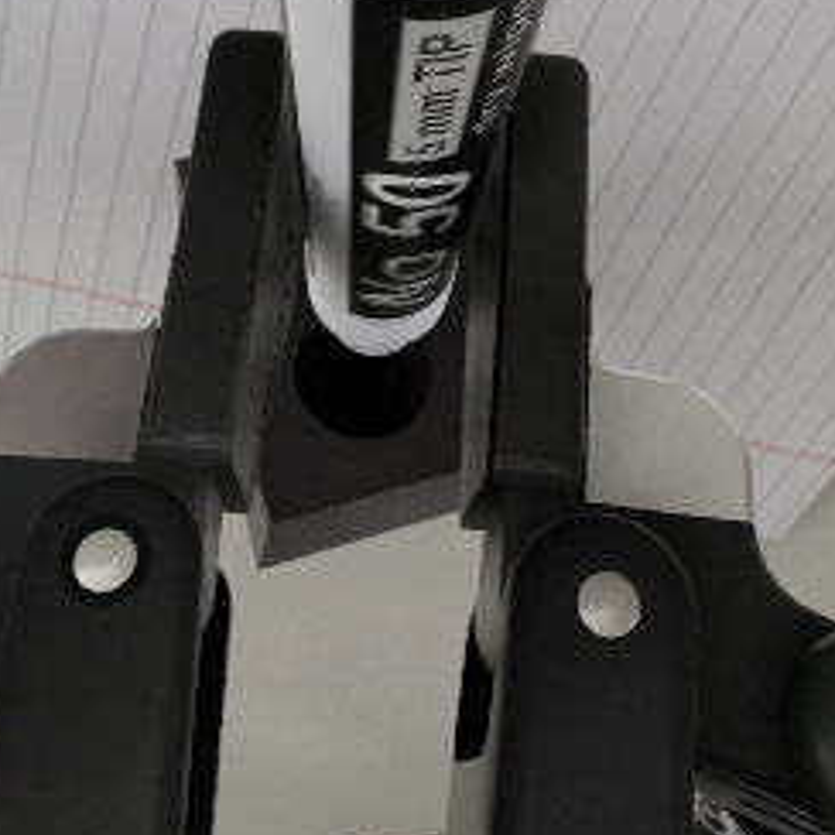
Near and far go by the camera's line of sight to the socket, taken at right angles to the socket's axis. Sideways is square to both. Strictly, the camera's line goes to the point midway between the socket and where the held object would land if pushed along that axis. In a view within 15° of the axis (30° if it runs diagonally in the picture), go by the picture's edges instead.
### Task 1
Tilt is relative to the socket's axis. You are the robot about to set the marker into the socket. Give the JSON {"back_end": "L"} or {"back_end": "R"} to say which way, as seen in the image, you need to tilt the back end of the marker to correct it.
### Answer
{"back_end": "R"}

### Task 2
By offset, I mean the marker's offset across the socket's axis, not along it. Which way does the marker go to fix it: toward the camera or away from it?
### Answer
Toward the camera, 5 mm.

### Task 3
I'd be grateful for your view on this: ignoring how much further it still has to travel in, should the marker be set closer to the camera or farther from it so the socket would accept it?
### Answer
closer

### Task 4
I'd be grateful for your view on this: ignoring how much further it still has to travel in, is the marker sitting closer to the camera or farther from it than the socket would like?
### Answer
farther

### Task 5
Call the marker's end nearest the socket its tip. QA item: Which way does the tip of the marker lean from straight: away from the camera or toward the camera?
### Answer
The tip leans 6° away from the camera.

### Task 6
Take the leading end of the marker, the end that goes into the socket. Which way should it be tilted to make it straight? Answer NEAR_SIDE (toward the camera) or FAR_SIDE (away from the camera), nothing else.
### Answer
NEAR_SIDE

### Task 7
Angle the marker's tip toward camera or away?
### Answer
toward
